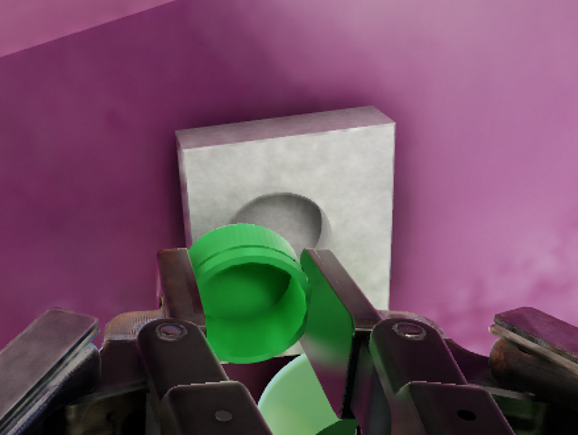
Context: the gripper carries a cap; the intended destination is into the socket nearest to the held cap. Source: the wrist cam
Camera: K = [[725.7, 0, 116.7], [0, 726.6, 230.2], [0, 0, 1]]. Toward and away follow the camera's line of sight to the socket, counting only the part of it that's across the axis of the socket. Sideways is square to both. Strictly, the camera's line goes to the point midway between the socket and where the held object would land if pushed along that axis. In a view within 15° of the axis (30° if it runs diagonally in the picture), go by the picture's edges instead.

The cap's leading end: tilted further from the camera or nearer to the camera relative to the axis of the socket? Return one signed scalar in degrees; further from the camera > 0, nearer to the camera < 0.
-4

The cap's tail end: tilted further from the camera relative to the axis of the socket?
Yes

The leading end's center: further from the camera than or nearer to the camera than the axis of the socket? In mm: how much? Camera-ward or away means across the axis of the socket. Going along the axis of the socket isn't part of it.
Nearer, 7.4 mm

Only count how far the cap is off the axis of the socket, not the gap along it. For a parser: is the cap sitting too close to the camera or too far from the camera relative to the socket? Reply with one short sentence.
It is too close to the camera.

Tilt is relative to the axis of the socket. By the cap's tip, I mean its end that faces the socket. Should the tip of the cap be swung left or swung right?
It should be swung left.

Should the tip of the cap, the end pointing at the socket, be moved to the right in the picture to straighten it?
No
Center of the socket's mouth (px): [276, 244]
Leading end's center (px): [236, 272]
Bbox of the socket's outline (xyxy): [220, 192, 332, 293]
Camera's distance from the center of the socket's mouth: 19.9 cm
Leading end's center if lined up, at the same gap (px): [293, 276]
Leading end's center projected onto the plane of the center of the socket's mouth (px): [224, 240]
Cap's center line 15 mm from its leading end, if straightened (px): [248, 303]
